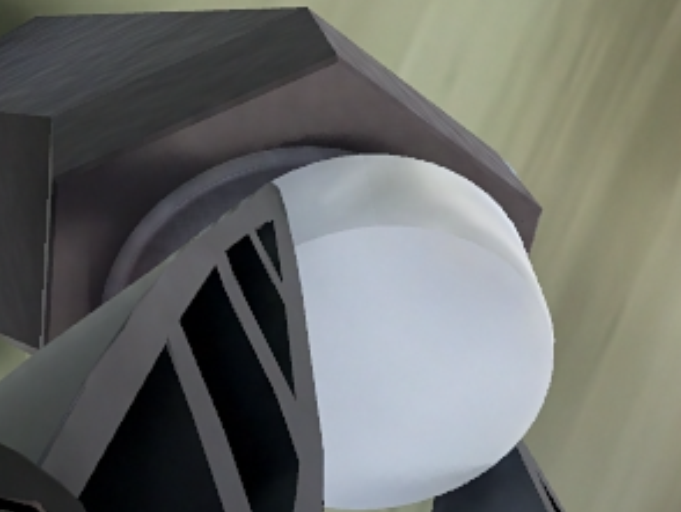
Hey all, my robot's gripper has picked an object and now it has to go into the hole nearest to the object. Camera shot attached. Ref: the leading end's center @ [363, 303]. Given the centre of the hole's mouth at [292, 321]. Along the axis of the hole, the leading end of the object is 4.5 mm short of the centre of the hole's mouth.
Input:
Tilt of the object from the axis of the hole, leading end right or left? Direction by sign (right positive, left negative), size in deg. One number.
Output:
8
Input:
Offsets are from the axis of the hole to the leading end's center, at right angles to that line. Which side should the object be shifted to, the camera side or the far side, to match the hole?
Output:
The far side, 2 mm.
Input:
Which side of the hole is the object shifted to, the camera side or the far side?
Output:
The camera side, 2 mm.
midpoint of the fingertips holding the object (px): [373, 309]
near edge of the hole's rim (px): [232, 175]
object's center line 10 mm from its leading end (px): [374, 366]
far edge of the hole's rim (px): [343, 444]
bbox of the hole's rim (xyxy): [114, 161, 458, 458]
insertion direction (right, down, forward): [-0.23, -0.50, 0.83]
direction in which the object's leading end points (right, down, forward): [-0.10, -0.56, 0.82]
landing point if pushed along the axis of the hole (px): [352, 279]
